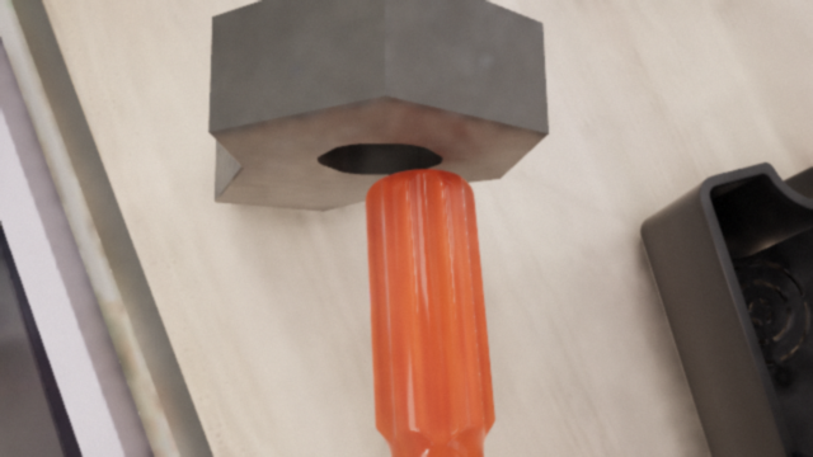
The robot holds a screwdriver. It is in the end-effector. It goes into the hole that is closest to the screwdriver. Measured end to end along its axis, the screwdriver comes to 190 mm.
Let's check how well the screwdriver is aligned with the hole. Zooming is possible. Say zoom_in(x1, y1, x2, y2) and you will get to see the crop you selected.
zoom_in(250, 30, 660, 440)
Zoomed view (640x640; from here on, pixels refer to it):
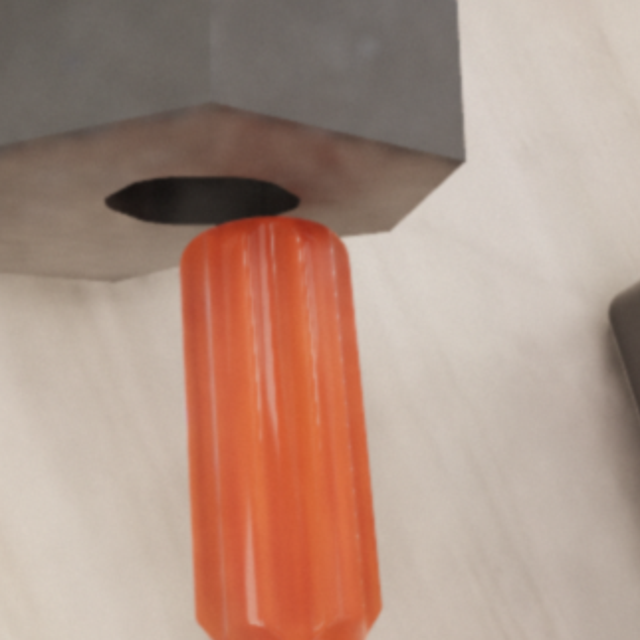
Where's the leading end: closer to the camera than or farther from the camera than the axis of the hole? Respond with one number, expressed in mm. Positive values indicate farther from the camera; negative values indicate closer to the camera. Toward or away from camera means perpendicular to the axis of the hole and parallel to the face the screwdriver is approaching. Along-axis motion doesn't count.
+2
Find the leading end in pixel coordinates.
[262, 236]
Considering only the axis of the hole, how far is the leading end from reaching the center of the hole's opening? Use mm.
5 mm
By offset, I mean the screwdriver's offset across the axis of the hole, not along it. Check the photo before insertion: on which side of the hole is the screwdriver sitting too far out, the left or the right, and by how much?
The right, 10 mm
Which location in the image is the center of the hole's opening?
[203, 203]
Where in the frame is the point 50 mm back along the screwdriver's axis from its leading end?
[282, 531]
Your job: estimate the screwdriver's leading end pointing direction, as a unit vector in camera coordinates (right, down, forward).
[-0.06, -0.97, 0.24]
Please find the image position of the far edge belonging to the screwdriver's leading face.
[260, 258]
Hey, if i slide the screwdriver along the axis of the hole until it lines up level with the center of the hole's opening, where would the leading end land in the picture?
[261, 206]
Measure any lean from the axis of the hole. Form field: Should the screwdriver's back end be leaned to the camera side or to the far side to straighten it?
The back end should be leaned 6° to the far side.
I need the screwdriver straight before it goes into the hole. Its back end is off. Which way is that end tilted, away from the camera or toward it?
Toward the camera.
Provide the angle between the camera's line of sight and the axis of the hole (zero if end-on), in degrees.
75 degrees
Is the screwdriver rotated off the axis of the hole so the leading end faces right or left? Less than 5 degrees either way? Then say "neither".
neither
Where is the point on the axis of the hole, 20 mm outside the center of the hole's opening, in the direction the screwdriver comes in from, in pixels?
[204, 318]
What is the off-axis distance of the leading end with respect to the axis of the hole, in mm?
10 mm
